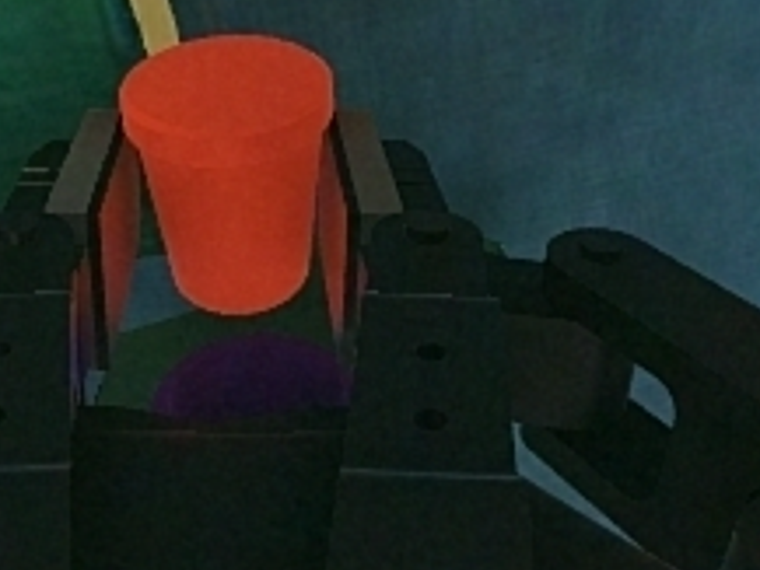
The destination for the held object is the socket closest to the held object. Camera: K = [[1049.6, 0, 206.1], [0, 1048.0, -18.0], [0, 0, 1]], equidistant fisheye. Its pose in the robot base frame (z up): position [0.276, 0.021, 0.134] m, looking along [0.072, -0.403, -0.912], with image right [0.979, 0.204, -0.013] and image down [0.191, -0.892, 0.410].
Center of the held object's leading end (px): [241, 274]
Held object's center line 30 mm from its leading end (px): [227, 104]
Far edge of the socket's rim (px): [252, 344]
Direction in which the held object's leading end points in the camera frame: [0.08, 0.92, 0.38]
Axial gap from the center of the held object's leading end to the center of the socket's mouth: 17.9 mm
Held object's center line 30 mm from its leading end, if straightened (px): [227, 107]
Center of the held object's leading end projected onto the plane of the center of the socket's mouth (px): [248, 356]
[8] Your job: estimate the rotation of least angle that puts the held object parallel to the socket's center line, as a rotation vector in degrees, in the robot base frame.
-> [2, 0, 0]
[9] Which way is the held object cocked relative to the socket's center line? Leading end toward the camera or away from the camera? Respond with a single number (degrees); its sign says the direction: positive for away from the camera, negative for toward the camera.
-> -2
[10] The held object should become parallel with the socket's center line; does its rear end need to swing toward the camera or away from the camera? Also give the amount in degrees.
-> Toward, 2°
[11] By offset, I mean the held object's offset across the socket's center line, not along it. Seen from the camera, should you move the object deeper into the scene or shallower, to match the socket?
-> Shallower
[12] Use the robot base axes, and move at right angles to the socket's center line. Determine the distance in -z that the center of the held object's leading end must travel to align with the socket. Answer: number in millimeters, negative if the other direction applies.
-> -11.1
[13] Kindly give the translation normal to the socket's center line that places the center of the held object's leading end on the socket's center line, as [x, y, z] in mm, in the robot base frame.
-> [1.1, 0.3, 11.1]
